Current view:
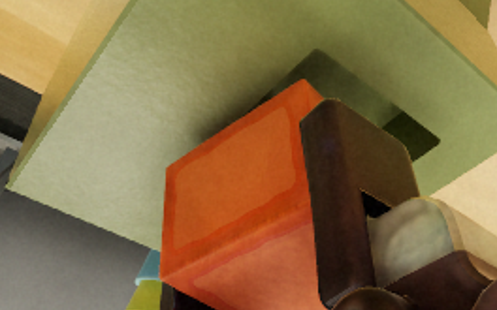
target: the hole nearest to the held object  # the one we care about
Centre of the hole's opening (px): [318, 151]
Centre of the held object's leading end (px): [286, 170]
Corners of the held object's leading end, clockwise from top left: [164, 166], [301, 73], [401, 174], [275, 238]
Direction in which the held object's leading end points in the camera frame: [-0.05, -0.78, 0.62]
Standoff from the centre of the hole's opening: 5.4 mm
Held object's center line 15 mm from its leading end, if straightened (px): [289, 223]
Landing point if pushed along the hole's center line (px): [285, 153]
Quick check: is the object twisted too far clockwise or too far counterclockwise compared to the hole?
clockwise
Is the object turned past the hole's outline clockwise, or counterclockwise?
clockwise
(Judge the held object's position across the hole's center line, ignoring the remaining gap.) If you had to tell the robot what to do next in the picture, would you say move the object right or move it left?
I'd say move it right.
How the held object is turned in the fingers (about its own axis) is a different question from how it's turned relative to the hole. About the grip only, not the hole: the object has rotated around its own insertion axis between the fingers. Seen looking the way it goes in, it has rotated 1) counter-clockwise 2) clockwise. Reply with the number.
2
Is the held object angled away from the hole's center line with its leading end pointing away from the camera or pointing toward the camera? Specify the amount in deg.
3 deg toward
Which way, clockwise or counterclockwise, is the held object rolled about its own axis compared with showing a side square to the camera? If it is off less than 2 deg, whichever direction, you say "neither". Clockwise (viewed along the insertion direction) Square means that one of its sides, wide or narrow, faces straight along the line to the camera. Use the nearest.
Counterclockwise
